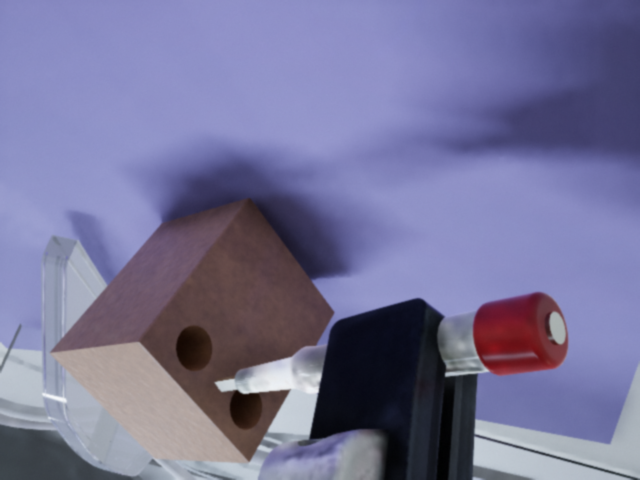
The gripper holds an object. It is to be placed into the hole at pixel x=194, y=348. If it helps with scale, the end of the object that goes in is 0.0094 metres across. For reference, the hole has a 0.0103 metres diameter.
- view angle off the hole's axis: 39 deg
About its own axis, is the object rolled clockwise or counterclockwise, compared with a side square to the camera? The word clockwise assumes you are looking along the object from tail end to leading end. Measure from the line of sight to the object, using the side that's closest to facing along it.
counterclockwise
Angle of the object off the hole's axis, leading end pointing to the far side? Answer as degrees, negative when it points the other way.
1
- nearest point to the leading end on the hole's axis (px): (208, 346)
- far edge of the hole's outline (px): (212, 347)
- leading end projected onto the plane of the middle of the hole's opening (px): (205, 386)
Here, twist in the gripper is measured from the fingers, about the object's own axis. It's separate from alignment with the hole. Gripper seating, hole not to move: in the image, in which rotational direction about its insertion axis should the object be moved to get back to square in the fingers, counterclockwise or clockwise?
Counterclockwise
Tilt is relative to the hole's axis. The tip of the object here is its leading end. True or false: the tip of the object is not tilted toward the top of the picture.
True
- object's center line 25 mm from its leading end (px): (297, 372)
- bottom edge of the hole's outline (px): (195, 371)
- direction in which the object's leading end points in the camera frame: [-0.72, 0.23, 0.65]
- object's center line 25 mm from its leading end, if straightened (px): (300, 381)
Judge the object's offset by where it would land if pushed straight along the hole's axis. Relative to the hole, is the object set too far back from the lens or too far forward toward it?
Too far back from the lens, 2 mm.
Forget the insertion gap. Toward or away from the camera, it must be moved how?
Toward the camera
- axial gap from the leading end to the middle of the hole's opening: 0.5 cm
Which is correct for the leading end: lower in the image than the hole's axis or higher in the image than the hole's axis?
lower
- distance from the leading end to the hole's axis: 0.9 cm
